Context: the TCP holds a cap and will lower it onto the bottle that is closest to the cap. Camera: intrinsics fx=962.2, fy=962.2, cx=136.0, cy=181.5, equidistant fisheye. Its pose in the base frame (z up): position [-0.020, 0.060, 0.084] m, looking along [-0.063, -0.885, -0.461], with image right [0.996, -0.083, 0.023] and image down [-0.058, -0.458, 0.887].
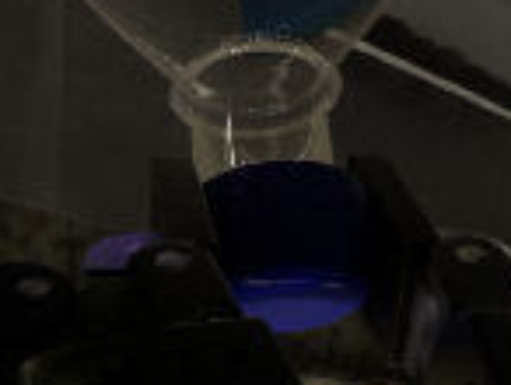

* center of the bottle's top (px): (265, 192)
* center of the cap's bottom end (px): (275, 200)
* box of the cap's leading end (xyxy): [187, 159, 361, 235]
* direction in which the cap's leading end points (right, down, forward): [-0.03, -0.89, 0.45]
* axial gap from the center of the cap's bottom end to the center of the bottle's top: 4 mm
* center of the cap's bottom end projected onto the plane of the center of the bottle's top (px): (272, 178)
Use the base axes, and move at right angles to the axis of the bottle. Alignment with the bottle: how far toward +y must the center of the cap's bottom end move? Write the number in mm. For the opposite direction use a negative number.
-6
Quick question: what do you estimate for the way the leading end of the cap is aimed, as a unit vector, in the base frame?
[0.00, 0.01, -1.00]
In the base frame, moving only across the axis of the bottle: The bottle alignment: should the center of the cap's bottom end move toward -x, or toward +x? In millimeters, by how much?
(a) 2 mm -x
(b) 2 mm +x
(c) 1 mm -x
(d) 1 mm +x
c
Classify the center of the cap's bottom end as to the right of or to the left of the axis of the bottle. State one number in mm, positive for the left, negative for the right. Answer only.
-1
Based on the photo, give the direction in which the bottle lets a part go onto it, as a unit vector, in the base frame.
[0.00, 0.00, -1.00]
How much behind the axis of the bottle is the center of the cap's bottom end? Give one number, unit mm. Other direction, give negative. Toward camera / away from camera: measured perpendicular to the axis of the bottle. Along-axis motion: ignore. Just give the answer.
-5
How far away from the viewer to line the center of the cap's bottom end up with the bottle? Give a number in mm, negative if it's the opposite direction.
5
